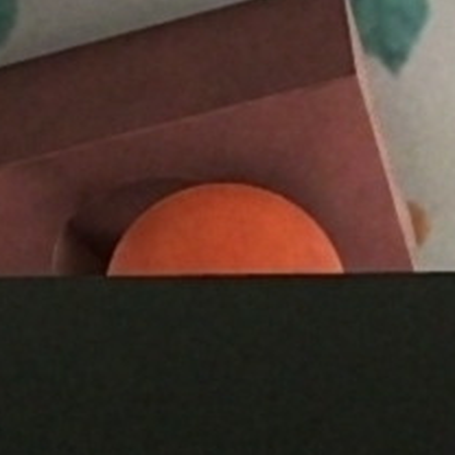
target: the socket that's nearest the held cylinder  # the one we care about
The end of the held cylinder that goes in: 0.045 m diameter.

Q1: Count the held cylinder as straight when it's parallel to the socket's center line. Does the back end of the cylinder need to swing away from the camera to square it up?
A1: Yes
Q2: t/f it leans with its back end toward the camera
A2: true
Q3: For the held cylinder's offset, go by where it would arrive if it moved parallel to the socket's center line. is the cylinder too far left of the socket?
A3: no
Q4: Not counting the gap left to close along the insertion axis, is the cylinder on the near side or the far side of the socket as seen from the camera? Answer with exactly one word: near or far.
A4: near
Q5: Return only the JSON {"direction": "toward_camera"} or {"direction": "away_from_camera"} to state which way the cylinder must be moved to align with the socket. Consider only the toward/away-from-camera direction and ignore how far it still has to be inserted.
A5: {"direction": "away_from_camera"}
